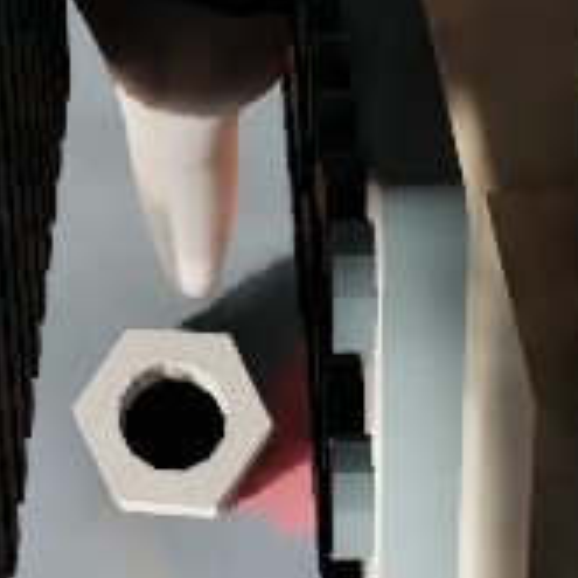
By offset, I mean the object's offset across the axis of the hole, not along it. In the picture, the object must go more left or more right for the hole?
More left
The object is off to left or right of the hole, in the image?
Right
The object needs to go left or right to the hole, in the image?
Left
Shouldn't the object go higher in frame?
No
